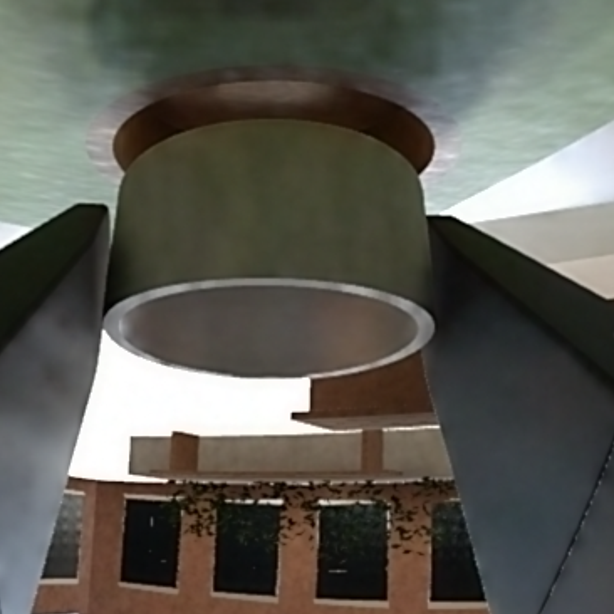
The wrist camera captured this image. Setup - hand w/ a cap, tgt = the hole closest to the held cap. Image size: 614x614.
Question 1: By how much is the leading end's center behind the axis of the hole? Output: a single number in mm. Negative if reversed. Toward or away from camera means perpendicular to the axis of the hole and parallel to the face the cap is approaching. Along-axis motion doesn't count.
0.1
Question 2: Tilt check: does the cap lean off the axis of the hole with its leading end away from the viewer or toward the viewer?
Away
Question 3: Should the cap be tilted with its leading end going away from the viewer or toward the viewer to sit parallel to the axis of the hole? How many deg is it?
5.2° toward
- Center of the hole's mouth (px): (274, 160)
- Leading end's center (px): (271, 189)
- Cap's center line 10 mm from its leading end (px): (270, 264)
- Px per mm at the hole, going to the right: 7.9
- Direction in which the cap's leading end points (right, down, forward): [0.07, -0.86, 0.50]
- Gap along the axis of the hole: 4.0 mm
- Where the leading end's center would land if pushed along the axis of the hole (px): (272, 160)
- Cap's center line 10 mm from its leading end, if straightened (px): (270, 266)
